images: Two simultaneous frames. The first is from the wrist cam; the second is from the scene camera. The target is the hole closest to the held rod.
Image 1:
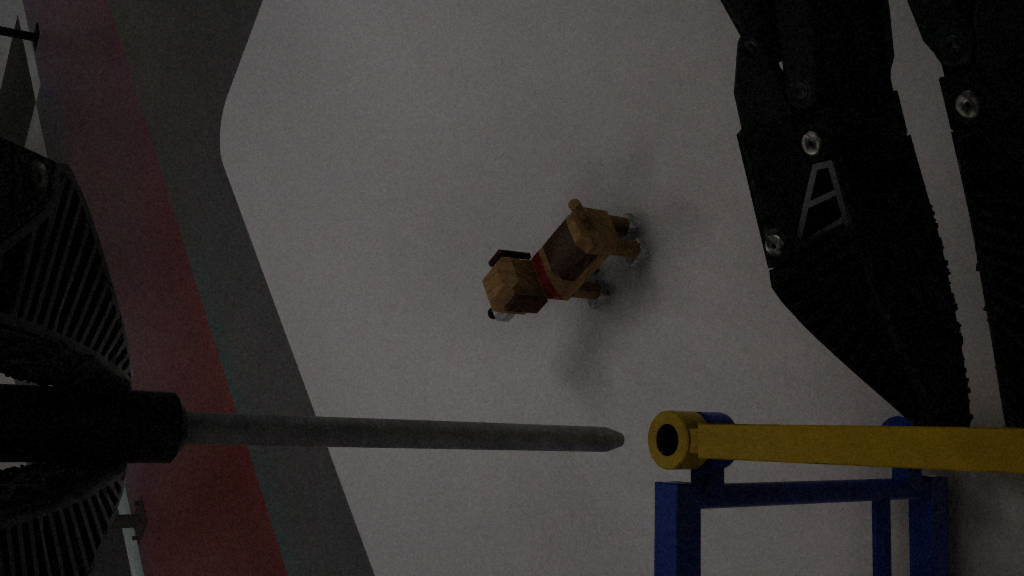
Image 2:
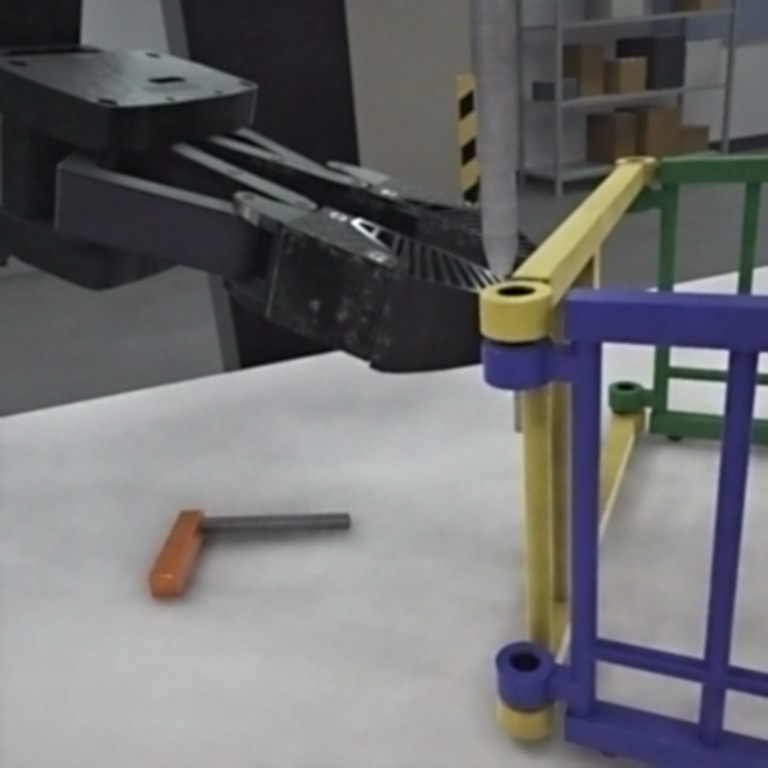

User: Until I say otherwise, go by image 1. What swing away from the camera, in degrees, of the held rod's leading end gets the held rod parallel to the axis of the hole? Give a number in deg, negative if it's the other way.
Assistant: -2

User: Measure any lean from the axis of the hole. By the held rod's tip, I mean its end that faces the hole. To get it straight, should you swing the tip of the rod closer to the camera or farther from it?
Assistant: closer

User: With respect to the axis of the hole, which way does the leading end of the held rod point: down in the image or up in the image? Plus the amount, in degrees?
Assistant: Down, 1°

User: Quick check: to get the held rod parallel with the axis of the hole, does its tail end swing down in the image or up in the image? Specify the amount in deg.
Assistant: Down, 1°

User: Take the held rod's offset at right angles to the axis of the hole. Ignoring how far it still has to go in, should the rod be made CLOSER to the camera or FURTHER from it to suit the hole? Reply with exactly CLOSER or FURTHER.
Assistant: CLOSER
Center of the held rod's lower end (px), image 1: (619, 439)
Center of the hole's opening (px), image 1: (667, 440)
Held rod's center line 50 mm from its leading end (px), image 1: (448, 435)
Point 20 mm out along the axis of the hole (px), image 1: (602, 439)
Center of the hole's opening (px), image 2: (516, 291)
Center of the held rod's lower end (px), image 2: (501, 273)
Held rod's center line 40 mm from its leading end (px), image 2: (491, 32)
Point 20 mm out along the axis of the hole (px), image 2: (513, 186)
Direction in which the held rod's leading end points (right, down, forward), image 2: [0.09, 0.93, 0.35]
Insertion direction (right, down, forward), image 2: [0.09, 0.92, 0.38]
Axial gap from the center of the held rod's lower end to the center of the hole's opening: 6 mm
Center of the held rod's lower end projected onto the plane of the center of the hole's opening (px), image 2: (502, 306)
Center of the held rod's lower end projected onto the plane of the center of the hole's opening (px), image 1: (638, 439)

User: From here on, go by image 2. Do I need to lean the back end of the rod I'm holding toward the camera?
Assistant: Yes.

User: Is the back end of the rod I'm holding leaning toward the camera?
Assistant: No.
